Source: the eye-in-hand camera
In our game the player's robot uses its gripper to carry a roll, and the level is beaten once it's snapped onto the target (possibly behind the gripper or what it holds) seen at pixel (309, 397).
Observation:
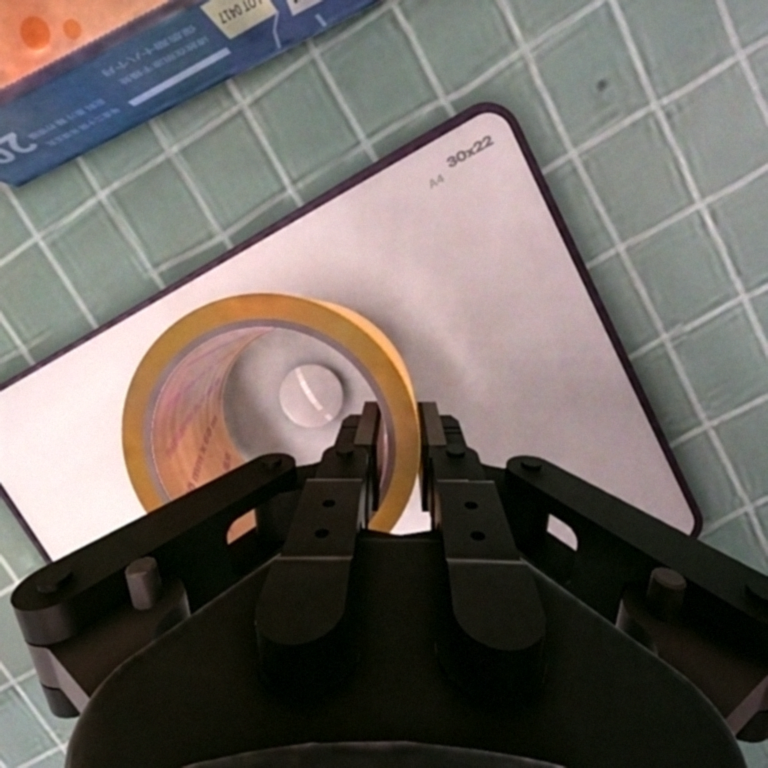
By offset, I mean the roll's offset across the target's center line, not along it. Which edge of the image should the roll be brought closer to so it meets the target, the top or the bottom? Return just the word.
top
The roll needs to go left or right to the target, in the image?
Right
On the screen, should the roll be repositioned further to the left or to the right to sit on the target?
It should be repositioned further to the right.
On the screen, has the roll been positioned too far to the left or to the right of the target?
It has been positioned too far to the left.
